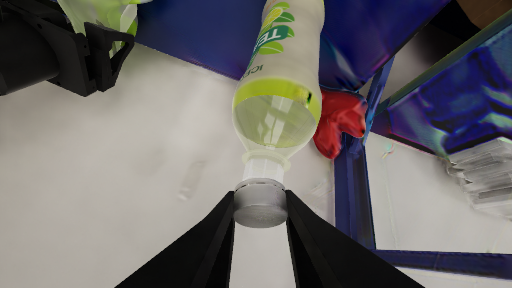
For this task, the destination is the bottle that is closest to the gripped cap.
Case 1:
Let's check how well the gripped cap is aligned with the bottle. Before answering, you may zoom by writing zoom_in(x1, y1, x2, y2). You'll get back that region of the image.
zoom_in(200, 130, 300, 230)
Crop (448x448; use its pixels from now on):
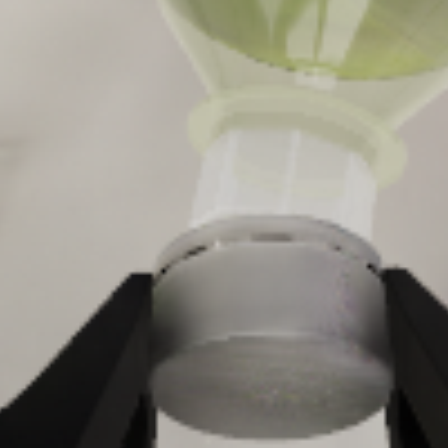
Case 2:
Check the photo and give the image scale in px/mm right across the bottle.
7.3
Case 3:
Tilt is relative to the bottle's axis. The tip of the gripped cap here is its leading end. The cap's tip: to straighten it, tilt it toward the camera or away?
Toward, by 14°.
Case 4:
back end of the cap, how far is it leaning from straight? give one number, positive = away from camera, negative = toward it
-14°
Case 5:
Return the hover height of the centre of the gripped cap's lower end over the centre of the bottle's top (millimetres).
5.4 mm
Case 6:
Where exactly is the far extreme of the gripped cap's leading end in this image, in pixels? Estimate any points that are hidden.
(264, 334)
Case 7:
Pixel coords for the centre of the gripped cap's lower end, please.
(268, 279)
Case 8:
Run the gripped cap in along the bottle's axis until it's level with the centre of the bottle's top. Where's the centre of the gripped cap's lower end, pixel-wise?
(275, 241)
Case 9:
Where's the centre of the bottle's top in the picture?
(278, 242)
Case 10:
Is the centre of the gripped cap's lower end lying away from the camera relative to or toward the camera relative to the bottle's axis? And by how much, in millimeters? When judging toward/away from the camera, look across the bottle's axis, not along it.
0.0 mm
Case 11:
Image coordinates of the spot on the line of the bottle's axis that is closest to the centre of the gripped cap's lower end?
(272, 280)
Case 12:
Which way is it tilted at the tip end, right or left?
left
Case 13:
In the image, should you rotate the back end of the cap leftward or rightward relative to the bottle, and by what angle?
Leftward, 9°
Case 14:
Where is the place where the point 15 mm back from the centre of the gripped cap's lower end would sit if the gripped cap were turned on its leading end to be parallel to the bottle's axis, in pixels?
(249, 396)
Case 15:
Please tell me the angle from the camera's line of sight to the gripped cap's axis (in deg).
59 degrees
